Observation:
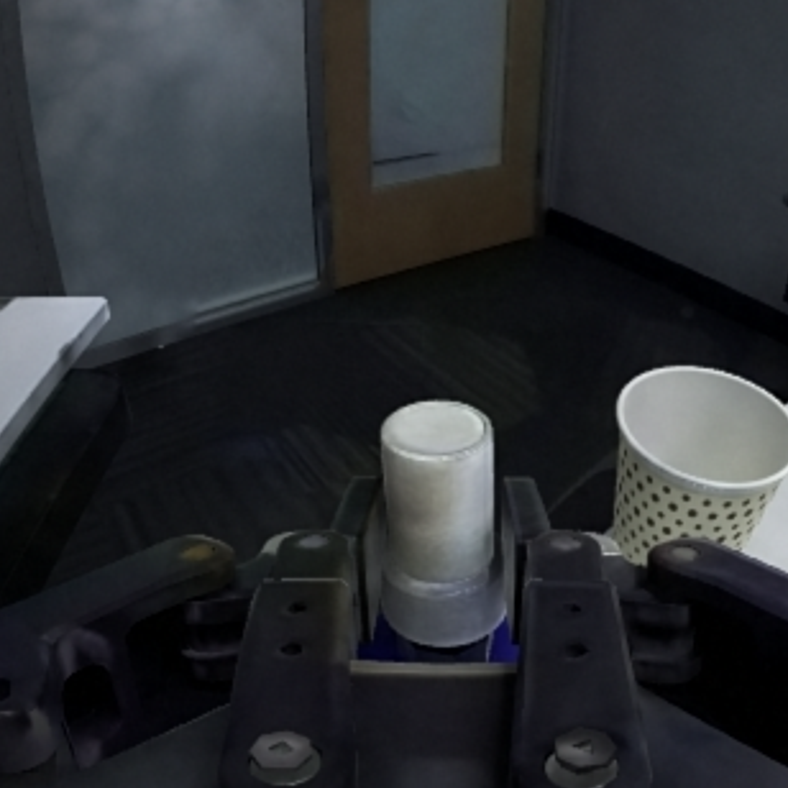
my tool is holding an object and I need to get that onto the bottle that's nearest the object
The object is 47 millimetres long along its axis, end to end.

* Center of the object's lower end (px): x=445, y=600
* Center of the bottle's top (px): x=445, y=616
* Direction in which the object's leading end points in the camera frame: [0.00, 0.90, 0.43]

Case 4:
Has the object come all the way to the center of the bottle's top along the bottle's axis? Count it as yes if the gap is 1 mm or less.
No
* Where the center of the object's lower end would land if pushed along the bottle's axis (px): x=445, y=615
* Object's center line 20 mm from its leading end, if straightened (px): x=444, y=540

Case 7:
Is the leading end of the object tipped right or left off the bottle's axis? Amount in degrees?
2° right

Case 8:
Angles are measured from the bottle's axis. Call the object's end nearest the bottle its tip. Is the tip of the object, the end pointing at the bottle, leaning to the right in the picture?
Yes

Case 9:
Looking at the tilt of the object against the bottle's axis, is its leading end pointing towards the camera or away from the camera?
Towards
